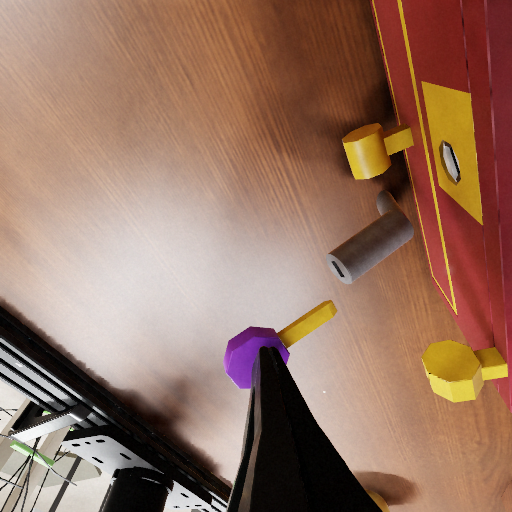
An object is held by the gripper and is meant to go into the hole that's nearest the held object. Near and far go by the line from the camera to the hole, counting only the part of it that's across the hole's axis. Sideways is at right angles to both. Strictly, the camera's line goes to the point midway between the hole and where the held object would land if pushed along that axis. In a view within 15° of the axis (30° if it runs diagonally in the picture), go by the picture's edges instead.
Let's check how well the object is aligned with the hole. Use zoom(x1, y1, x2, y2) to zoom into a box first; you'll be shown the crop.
zoom(260, 230, 430, 400)
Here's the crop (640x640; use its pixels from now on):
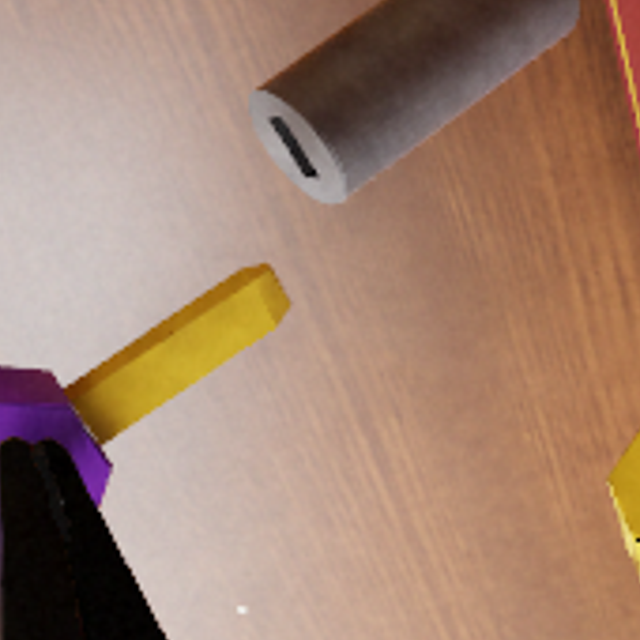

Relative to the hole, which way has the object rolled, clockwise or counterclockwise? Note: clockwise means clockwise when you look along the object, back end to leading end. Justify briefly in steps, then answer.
Across its leading end, its midline runs from (268, 261) to (291, 305)
Matched to the hole, that would run from (263, 257) to (296, 309)
So it's rolled about 21° clockwise
Final answer: clockwise

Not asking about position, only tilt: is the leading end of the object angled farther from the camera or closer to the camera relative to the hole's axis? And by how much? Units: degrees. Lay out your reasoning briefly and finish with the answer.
If it were straight, the object would be seen about 74° from end-on
It's seen about 80° from end-on
Its back end leans 80 - 74 = 6° farther from the camera, so its leading end points closer to the camera
Final answer: closer, 6°

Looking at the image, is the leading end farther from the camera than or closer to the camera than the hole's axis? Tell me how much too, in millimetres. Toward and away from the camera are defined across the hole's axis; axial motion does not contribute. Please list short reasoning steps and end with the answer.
Leading end at (280, 283), hole at (293, 148)
Gap along the axis ≈ 13.7 mm
Pushed straight in, it lands at (370, 215)
Its miss has a component of 16.7 px closer to the camera
Scale that way ≈ 3.09 px/mm
Offset = 16.7 / 3.09 = 5.4 mm
Final answer: closer, 5.4 mm

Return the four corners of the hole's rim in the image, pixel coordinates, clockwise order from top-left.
(267, 117), (281, 116), (321, 178), (305, 178)

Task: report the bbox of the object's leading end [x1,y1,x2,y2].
[264, 258, 295, 308]

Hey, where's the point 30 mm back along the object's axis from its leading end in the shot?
(63, 430)

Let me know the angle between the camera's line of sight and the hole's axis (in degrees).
69°
